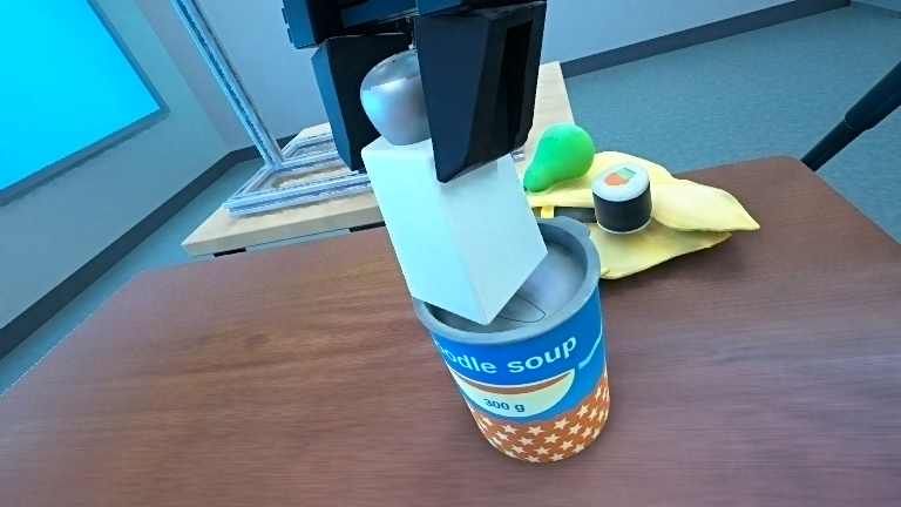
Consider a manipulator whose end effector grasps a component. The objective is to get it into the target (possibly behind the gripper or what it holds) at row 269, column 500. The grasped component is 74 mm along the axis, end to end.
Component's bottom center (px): (479, 276)
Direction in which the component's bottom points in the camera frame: [0.31, 0.77, 0.56]
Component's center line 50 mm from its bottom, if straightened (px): (434, 141)
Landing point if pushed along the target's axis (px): (480, 281)
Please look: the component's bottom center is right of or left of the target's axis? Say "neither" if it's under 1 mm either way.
Left
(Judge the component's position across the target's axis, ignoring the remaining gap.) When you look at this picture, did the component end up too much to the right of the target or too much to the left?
left
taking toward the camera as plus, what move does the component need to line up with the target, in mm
-3.1 mm
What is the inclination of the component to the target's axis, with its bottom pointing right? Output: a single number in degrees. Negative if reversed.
1
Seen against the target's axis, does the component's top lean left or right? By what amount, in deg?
Left, 1°
